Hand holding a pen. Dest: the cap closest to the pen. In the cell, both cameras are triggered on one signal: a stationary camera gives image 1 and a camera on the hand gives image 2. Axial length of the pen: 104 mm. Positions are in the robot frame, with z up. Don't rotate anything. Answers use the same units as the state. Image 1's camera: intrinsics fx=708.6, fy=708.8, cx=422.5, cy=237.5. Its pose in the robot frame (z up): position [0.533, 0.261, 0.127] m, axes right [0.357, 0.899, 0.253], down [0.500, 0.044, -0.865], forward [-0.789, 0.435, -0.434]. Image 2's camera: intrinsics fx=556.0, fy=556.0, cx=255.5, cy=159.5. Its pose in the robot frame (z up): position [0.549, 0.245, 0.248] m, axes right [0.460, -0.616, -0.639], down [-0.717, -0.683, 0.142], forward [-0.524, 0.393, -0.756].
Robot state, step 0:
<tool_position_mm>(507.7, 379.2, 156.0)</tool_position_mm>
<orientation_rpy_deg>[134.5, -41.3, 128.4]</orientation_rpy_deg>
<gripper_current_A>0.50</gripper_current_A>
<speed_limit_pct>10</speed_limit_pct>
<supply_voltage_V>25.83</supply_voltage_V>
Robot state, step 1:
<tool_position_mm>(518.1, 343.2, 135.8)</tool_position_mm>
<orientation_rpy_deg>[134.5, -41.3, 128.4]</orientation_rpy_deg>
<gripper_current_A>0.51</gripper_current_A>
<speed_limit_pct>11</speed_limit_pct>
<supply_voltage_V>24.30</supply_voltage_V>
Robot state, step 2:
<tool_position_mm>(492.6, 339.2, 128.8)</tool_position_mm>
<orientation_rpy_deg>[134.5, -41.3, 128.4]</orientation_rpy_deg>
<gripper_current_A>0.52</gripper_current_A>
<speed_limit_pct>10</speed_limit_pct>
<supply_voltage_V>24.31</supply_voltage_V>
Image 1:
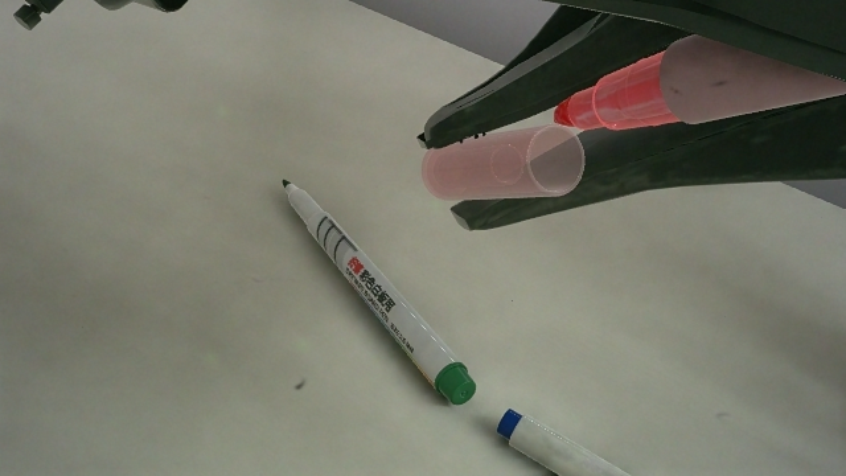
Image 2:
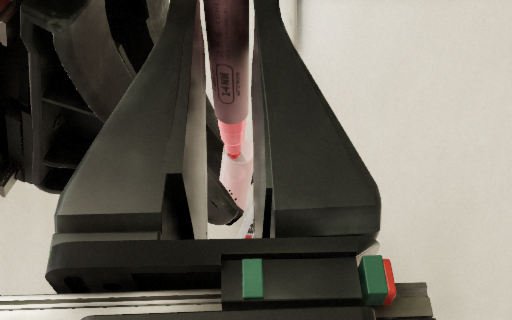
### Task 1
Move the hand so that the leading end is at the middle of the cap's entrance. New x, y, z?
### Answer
(491.3, 343.4, 120.8)

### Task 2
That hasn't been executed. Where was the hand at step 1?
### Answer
(518.1, 343.2, 135.8)

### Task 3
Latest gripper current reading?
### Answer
0.52 A

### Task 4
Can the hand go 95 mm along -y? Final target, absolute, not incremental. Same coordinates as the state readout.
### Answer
(492.6, 244.2, 128.8)
